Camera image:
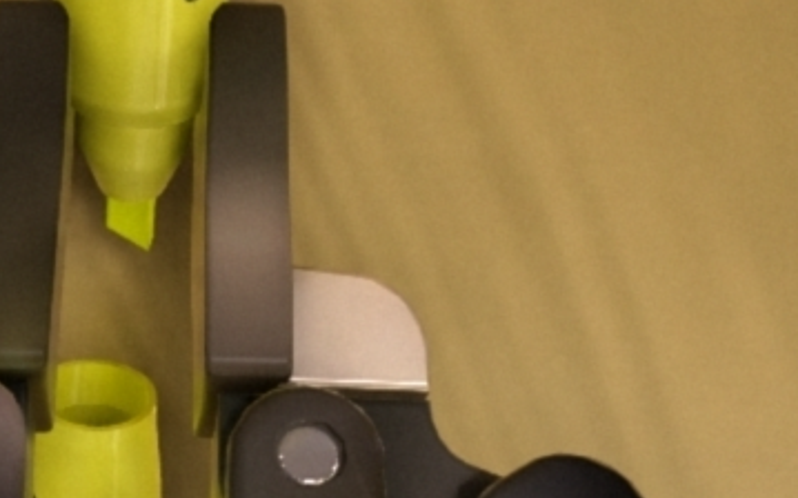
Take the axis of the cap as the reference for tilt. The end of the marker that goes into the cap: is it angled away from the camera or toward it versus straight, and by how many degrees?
Away from the camera, 10.2°
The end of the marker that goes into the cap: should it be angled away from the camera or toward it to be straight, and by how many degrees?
Toward the camera, 10.2°
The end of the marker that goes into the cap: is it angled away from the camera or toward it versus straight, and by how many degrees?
Away from the camera, 10.2°
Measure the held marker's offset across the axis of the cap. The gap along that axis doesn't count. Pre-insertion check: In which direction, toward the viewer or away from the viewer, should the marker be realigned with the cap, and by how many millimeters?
Away from the viewer, 3.1 mm
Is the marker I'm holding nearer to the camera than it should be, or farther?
It's nearer than it should be.
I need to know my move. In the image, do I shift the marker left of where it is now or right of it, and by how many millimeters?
Left of it, 4.0 mm
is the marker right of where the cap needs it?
yes
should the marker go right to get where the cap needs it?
no
